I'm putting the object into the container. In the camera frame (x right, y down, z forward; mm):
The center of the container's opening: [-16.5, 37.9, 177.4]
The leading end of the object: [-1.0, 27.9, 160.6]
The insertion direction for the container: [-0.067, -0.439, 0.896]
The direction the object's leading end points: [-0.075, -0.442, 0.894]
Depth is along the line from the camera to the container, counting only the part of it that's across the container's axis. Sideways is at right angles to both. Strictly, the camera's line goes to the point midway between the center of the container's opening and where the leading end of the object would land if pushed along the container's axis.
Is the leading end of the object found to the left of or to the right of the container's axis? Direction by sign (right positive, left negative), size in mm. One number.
14.8

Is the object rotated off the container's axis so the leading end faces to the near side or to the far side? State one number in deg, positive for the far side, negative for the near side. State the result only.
0

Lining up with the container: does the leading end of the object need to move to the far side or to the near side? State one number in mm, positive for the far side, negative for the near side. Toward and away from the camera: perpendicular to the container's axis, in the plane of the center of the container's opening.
16.3
